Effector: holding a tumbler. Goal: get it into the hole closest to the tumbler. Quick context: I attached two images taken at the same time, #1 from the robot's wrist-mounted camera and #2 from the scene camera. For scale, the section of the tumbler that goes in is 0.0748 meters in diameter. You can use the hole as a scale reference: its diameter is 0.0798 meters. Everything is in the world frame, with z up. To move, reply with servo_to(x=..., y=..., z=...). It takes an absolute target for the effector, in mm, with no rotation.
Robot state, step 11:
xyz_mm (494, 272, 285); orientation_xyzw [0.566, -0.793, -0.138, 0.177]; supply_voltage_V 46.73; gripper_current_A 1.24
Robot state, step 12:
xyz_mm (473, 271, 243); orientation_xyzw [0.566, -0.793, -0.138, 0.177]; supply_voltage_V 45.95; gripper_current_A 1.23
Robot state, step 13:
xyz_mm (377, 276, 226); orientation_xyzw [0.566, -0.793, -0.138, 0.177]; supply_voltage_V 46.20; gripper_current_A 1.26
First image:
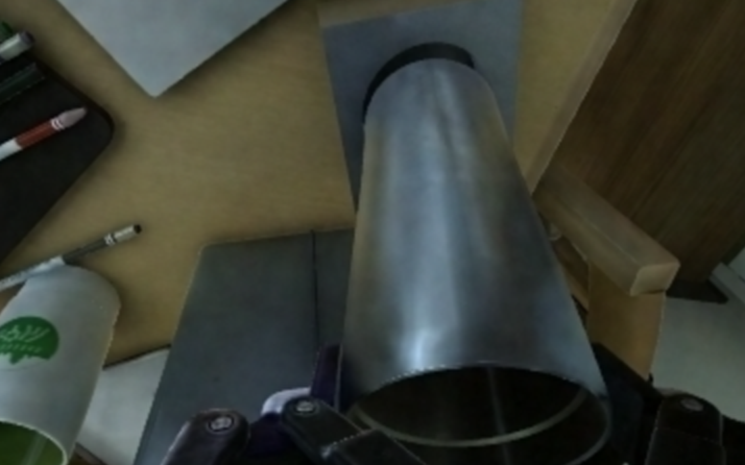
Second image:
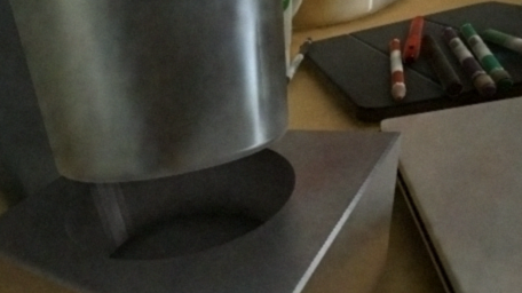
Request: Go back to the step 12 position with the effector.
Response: servo_to(x=473, y=271, z=243)
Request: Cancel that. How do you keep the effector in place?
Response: servo_to(x=377, y=276, z=226)
